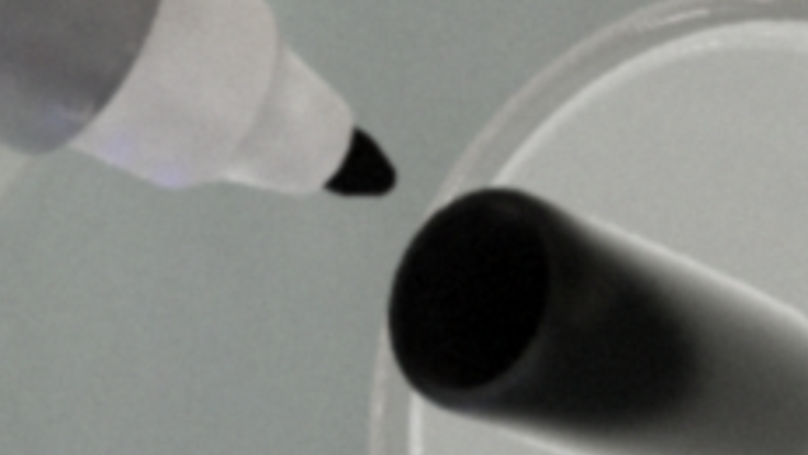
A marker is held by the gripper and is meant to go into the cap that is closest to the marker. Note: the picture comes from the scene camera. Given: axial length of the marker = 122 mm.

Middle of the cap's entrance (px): [471, 295]
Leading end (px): [390, 183]
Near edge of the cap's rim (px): [539, 325]
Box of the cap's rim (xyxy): [398, 202, 549, 390]
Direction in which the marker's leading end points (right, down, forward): [0.66, 0.32, 0.68]
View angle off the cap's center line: 42°
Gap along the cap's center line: 11.6 mm
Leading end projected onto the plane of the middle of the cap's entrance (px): [501, 233]

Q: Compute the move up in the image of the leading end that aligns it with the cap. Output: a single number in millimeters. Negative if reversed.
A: -4.7

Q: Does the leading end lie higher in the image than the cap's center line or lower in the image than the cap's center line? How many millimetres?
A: Higher, 4.7 mm

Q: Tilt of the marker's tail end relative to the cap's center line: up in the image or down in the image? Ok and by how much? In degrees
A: Up, 3°

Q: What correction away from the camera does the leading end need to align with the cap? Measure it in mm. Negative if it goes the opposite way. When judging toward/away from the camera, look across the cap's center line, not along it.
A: 0.4

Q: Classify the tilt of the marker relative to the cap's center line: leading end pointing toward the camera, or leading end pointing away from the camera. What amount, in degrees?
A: Toward, 6°

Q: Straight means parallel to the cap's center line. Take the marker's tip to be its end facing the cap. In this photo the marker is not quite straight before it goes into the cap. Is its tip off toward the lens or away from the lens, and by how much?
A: Toward the lens, 6°
